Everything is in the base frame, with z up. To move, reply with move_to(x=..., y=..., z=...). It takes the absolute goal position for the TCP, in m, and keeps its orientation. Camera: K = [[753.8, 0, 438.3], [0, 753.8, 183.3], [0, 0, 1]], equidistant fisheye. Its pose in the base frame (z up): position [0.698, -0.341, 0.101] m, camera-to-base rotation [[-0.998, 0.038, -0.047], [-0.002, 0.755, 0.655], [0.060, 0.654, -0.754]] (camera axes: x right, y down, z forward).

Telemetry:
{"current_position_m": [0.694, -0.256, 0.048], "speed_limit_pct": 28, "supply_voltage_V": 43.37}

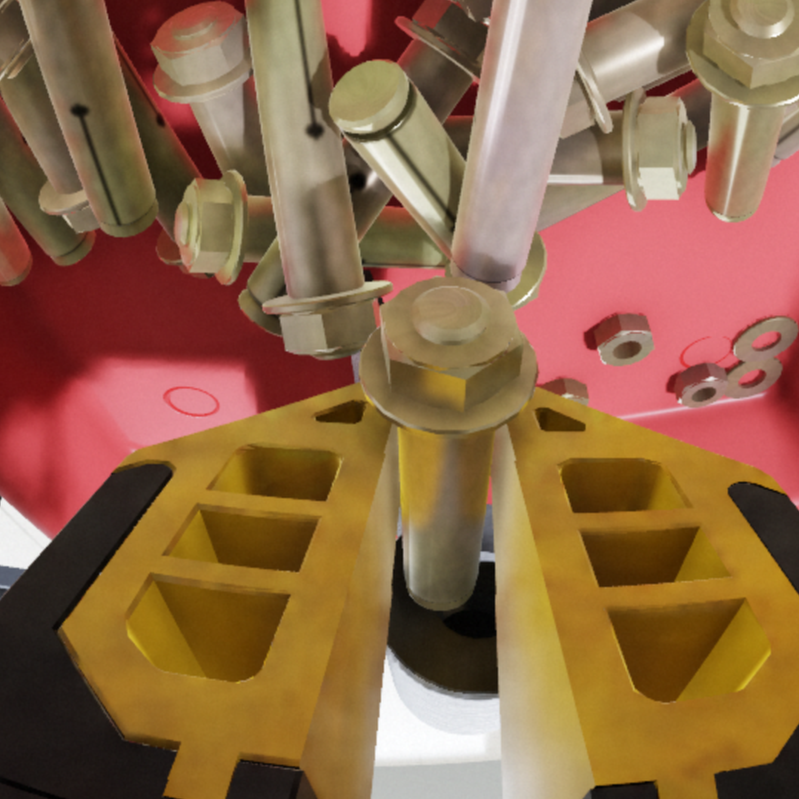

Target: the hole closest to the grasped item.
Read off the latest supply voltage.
43.37 V
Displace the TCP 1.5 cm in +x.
move_to(x=0.709, y=-0.256, z=0.048)
